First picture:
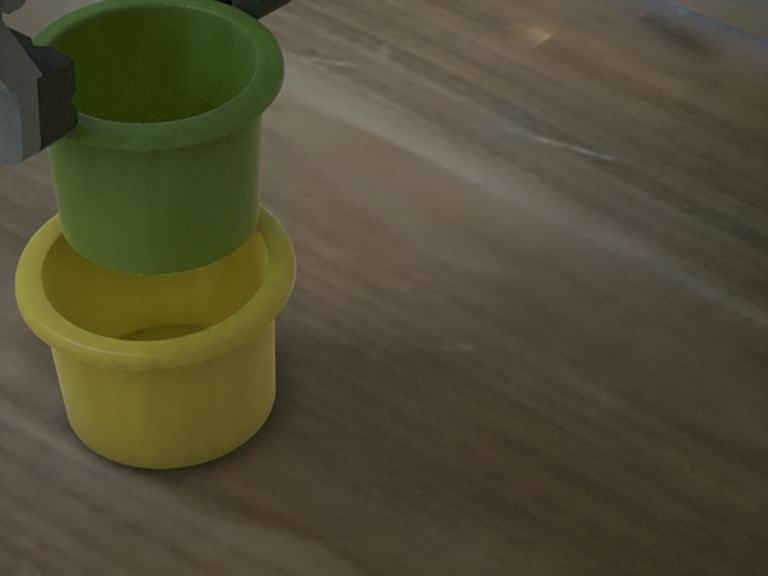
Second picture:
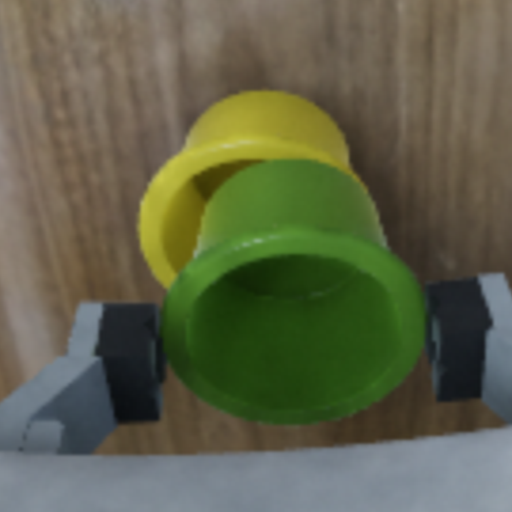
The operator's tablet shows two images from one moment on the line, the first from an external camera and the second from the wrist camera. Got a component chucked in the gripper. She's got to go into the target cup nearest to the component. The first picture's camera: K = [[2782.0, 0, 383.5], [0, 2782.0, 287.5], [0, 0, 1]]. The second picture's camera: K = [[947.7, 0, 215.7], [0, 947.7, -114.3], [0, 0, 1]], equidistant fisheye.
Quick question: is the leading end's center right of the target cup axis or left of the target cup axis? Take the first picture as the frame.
Right
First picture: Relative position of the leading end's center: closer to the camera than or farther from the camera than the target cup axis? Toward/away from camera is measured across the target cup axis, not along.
Farther
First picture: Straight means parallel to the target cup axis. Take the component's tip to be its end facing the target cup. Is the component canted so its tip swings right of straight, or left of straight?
Left
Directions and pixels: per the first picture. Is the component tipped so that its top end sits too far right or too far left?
right
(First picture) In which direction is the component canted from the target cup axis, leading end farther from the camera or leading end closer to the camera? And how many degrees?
Closer, 3°
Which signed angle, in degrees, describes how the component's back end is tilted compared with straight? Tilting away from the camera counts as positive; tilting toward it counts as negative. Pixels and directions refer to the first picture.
+3°
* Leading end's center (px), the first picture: [160, 216]
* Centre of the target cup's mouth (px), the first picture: [154, 263]
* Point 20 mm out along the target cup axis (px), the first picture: [144, 183]
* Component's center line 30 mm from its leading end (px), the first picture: [151, 89]
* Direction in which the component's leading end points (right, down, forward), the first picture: [0.01, 0.79, 0.61]
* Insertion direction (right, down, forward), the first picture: [0.04, 0.76, 0.65]
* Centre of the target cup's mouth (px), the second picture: [256, 241]
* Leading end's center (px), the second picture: [290, 231]
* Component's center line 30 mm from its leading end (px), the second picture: [293, 318]
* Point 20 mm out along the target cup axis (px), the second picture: [250, 296]
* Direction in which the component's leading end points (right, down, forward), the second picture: [0.05, -0.25, 0.97]
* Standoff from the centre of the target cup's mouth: 4 mm
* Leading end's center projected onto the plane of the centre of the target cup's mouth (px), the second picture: [290, 221]
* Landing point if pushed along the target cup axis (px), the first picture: [161, 232]
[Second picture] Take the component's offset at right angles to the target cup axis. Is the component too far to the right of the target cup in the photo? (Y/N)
Y
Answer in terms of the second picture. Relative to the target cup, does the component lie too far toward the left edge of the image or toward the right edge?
It lies too far toward the right edge.
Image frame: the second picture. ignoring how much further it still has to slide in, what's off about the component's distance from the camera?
it's too close
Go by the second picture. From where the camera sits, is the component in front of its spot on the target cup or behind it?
in front
